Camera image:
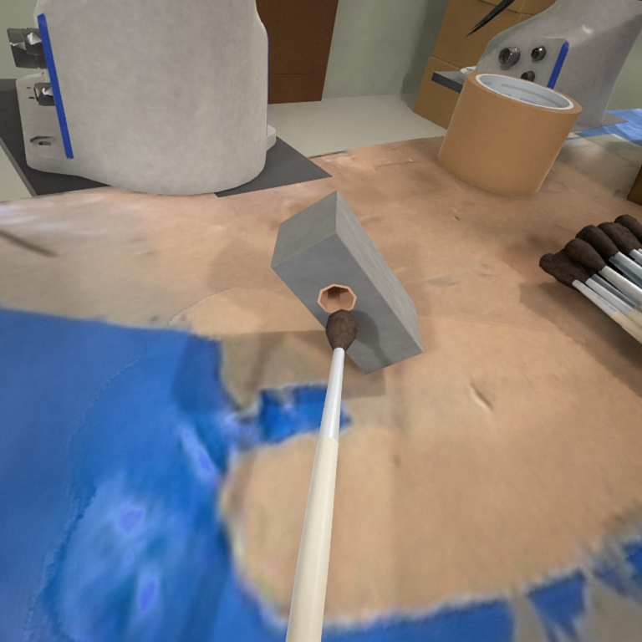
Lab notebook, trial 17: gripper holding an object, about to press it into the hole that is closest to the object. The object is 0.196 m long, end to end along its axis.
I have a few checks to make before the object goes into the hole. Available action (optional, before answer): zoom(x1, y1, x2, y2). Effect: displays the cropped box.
zoom(260, 280, 400, 420)
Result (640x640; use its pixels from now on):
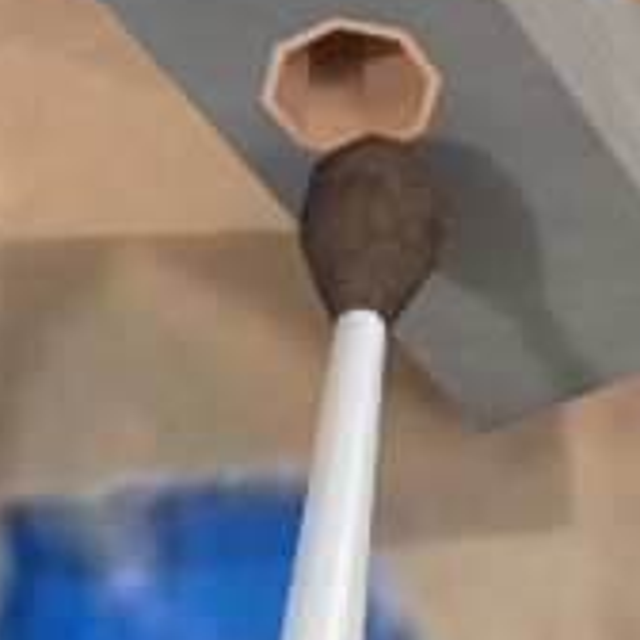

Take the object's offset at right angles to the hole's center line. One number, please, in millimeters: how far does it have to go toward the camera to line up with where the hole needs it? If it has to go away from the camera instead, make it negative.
+2 mm

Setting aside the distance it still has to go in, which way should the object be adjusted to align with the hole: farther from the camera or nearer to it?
Nearer

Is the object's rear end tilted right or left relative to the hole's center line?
left

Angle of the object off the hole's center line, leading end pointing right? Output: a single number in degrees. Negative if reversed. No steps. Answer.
4

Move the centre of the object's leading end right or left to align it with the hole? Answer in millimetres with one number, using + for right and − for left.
-3

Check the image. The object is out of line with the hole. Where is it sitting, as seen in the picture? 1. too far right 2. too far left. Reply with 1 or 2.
1

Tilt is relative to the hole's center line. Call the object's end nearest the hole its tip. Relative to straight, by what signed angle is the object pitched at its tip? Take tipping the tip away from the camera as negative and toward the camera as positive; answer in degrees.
-3°

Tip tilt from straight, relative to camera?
3° away from the camera.
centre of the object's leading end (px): (380, 164)
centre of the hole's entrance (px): (350, 89)
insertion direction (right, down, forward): [0.04, -0.67, 0.74]
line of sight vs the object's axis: 39 degrees
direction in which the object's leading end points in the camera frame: [0.12, -0.63, 0.76]
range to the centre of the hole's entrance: 17.7 cm
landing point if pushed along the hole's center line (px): (380, 106)
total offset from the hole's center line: 3 mm
